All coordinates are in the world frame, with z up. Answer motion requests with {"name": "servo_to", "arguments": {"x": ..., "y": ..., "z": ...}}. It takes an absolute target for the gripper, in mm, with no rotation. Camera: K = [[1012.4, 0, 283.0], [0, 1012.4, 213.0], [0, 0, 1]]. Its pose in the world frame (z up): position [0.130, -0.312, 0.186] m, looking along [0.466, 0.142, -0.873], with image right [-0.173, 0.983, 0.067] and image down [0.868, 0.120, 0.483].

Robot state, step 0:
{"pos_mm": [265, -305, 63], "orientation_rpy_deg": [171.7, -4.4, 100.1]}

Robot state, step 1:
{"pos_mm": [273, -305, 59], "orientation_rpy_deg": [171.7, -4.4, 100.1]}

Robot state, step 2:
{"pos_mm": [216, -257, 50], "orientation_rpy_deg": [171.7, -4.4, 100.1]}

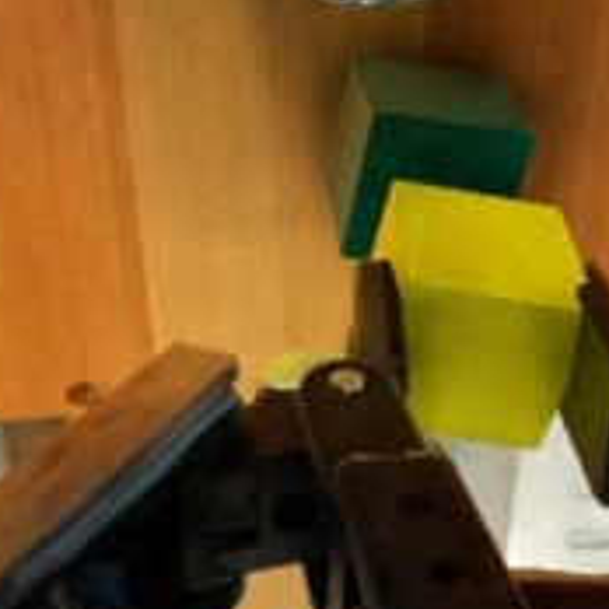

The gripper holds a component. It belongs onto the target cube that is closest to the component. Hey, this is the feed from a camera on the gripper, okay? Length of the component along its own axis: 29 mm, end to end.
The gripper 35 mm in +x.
{"name": "servo_to", "arguments": {"x": 251, "y": -257, "z": 50}}
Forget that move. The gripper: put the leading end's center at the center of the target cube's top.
{"name": "servo_to", "arguments": {"x": 208, "y": -260, "z": 42}}
